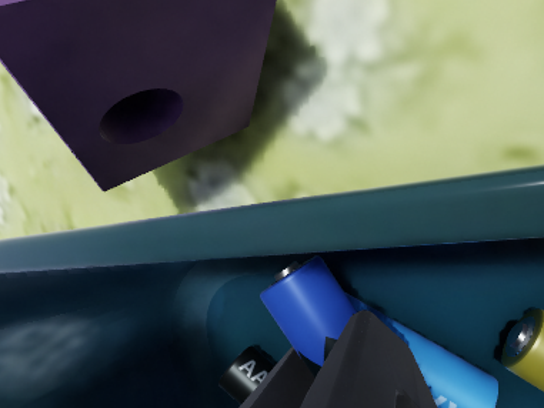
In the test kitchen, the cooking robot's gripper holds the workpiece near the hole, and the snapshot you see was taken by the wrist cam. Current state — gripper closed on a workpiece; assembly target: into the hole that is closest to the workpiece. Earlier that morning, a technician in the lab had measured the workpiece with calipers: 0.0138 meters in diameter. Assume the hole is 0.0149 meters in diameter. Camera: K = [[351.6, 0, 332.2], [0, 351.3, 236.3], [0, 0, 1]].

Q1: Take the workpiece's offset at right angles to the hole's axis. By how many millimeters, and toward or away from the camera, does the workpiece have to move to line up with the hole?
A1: 5 mm toward the camera.
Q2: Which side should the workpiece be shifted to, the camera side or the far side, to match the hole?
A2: The camera side, 5 mm.
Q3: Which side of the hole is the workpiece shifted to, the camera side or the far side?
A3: The far side, 5 mm.
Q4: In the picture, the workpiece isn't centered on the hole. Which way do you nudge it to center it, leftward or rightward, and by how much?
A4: Leftward, 6 mm
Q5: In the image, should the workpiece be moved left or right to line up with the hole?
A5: Left
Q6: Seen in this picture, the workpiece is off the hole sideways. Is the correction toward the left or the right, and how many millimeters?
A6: Toward the left, 6 mm
